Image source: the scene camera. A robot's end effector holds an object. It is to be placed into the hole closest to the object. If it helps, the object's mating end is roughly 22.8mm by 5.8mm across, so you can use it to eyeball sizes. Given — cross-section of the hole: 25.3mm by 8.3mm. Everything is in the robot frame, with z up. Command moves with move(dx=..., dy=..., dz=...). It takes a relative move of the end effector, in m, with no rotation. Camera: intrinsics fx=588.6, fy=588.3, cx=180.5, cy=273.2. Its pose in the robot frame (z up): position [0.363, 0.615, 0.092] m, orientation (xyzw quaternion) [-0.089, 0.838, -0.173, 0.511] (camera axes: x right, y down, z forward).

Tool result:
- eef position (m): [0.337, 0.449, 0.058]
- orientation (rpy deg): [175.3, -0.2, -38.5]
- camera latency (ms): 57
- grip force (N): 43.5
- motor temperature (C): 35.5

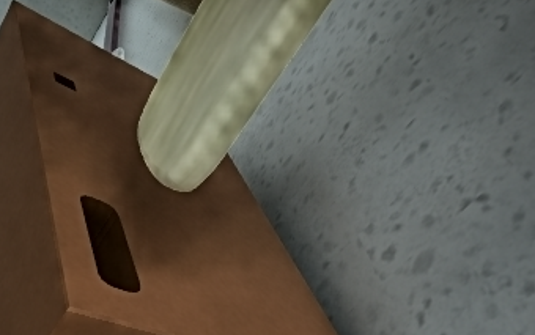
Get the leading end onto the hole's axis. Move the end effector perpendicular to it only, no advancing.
move(dx=0.000, dy=0.000, dz=-0.001)
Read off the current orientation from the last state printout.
[175.3, -0.2, -38.5]
